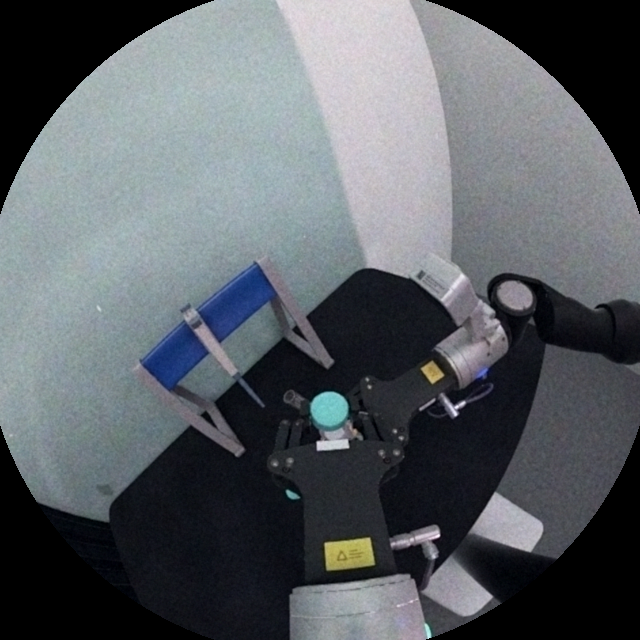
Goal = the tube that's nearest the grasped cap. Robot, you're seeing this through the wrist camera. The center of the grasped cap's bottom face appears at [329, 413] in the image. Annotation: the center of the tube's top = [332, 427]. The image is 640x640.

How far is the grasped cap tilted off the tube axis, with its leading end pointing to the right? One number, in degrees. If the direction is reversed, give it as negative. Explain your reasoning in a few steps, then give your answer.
Leading end at [329, 413]
10 mm back along its center line: [329, 410]
If it were straight, that would be at [326, 410]
The difference has a component of 2.8 px to the right
At about 1.14 px/mm, that's 2.8 / 1.14 = 2.5 mm
Its tail end leans asin(2.5 / 10) = 14° that way, so its leading end points to the left
Final answer: -14
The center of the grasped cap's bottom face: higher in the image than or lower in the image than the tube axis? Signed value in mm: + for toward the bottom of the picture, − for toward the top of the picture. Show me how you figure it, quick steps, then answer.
Leading end at [329, 413], tube at [332, 427]
Gap along the axis ≈ 31.0 mm
Pushed straight on, it lands at [336, 424]
Its miss has a component of 3.2 px toward the top of the picture
Scale that way ≈ 0.91 px/mm
Offset = 3.2 / 0.91 = 3.5 mm
Final answer: -3.5
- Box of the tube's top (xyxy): [319, 415, 346, 441]
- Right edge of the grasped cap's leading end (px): [348, 413]
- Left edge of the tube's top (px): [319, 429]
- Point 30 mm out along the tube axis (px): [325, 418]
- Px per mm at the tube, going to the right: 1.0
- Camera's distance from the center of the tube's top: 24.2 cm
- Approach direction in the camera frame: [0.28, 0.67, 0.68]
